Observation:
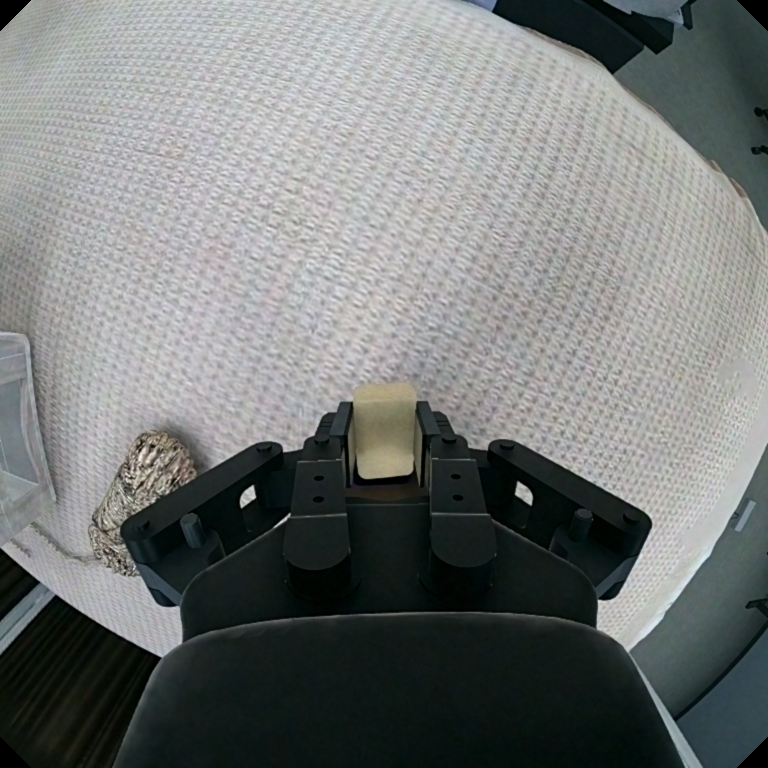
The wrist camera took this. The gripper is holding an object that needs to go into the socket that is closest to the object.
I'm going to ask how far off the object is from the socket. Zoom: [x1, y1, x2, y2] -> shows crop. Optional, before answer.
[330, 360, 470, 500]
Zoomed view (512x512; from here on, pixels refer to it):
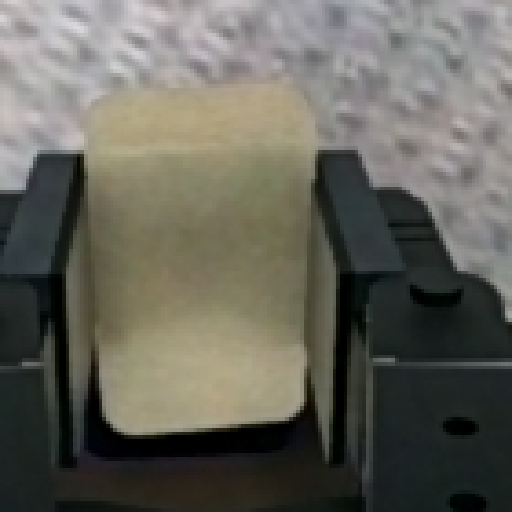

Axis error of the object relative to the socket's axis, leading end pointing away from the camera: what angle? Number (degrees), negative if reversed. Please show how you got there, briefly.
Leading end at (200, 394)
30 mm back along its center line: (200, 201)
If it were straight, that would be at (198, 206)
The difference has a component of 4.9 px farther from the camera
At about 5.1 px/mm, that's 4.9 / 5.1 = 1.0 mm
Its back end leans asin(1.0 / 30) = 2° that way, so its leading end points closer to the camera
=> -2

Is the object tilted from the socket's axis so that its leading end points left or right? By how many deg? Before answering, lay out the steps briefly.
Leading end at (200, 394)
30 mm back along its center line: (200, 201)
If it were straight, that would be at (198, 206)
The difference has a component of 1.9 px right
At about 8.7 px/mm, that's 1.9 / 8.7 = 0.2 mm
Its back end leans asin(0.2 / 30) = 0° that way
=> 0 deg

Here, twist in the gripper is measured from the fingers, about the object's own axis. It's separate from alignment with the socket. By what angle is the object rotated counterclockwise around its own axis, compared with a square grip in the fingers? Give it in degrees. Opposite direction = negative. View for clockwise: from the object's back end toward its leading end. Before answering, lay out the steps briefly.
Across its leading end, its midline runs from (102, 402) to (297, 384)
Square in the fingers, that would run from (101, 394) to (298, 392)
So it's rolled about 7° counterclockwise
=> 7
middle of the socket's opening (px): (187, 407)
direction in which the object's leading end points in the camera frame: [0.00, 0.87, 0.49]
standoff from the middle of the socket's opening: 2.4 mm
